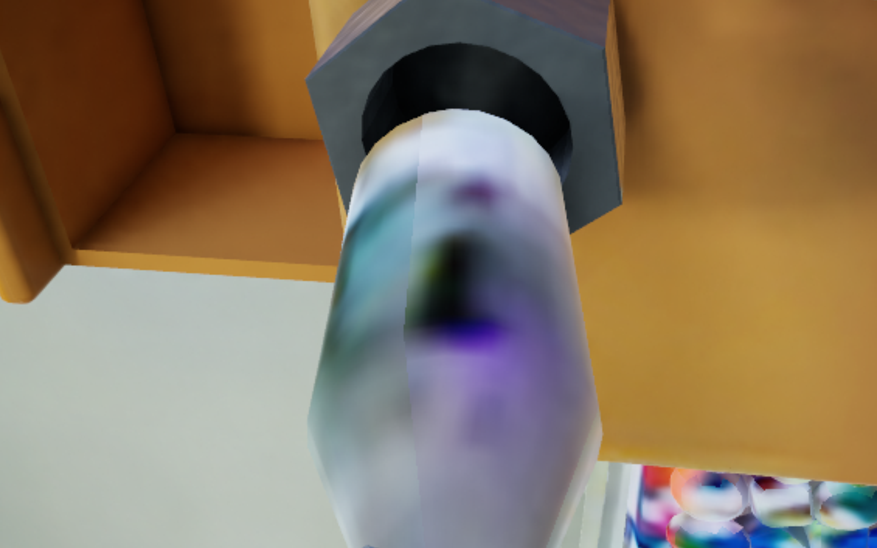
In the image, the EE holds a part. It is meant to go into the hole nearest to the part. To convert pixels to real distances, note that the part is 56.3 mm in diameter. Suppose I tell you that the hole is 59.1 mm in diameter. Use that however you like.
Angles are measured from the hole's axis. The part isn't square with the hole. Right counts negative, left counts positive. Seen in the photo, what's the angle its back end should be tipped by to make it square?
9°
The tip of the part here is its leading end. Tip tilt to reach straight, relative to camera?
3° toward the camera.
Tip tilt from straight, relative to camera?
3° away from the camera.
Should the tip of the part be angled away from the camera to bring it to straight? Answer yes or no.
no
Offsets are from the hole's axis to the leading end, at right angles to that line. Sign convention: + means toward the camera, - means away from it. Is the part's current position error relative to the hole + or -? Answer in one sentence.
The error is -.
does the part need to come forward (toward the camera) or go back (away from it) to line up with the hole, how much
forward, 10 mm
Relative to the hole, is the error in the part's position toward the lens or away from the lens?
Away from the lens
